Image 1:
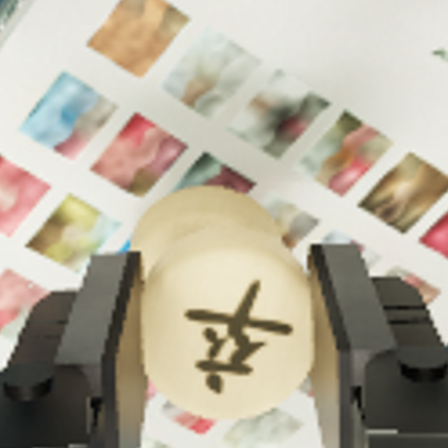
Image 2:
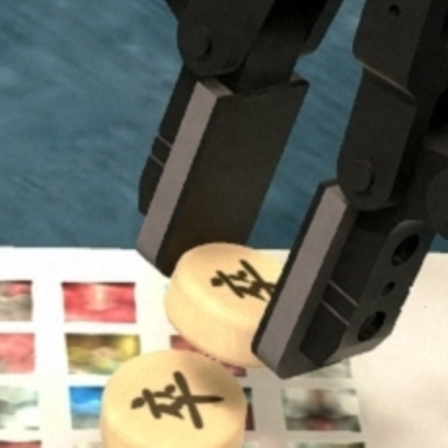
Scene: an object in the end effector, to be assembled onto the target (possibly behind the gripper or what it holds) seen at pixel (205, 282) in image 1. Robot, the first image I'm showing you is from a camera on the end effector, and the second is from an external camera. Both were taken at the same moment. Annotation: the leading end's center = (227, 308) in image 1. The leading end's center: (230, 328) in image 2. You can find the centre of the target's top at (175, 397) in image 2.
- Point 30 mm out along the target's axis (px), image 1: (201, 429)
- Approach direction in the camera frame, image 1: [-0.03, -0.46, 0.89]
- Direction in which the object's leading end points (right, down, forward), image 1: [-0.04, -0.13, 0.99]
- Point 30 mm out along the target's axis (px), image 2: (187, 275)
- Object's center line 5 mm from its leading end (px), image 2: (240, 305)
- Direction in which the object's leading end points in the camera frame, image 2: [-0.36, 0.82, 0.44]
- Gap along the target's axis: 15.3 mm
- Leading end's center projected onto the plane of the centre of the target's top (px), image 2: (223, 388)
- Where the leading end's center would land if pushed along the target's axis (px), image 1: (227, 241)
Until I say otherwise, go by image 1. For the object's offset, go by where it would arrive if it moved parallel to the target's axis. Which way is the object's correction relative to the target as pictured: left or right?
Left
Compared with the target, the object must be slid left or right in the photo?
Left
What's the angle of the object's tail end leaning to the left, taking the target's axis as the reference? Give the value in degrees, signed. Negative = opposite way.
0
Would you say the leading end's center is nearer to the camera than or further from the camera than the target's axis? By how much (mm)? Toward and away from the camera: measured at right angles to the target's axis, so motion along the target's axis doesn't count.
8.2 mm nearer
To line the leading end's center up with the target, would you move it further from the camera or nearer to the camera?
Further
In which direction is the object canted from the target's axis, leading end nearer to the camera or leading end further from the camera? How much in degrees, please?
20° further
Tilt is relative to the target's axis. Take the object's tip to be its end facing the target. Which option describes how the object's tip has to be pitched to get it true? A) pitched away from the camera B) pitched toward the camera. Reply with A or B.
B
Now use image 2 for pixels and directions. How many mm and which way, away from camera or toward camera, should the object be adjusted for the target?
3.2 mm toward the camera.
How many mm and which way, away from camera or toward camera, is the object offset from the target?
3.2 mm away from the camera.
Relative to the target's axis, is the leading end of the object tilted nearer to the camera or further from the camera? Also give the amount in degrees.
14° nearer
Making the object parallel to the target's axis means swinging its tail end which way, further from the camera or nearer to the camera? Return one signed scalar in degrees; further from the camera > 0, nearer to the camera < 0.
-14
